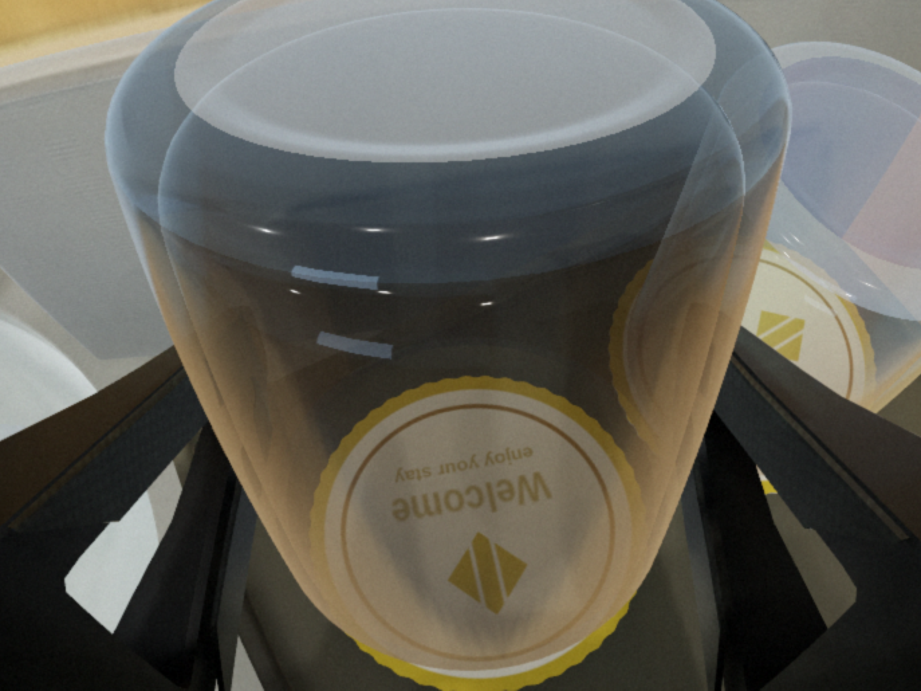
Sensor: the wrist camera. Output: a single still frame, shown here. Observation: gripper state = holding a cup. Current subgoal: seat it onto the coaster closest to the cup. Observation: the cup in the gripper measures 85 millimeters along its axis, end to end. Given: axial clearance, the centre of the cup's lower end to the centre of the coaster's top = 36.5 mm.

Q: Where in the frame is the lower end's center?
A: [469, 481]

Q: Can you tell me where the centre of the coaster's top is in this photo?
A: [477, 528]

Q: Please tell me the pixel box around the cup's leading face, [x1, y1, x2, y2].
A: [275, 338, 667, 669]

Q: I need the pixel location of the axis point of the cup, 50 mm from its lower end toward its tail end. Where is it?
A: [456, 285]

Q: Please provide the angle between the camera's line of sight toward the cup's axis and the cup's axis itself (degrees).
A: 29°

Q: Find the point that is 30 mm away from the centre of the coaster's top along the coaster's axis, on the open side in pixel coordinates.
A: [473, 504]

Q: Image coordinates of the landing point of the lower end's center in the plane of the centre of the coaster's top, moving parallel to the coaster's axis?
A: [474, 515]

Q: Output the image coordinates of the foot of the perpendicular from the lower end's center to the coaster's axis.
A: [472, 497]

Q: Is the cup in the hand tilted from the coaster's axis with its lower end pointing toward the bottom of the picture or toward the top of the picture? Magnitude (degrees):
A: Down, 16°

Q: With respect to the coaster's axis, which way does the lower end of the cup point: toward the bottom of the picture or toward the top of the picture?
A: Down

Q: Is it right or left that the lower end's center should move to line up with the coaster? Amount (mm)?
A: Right, 0.5 mm
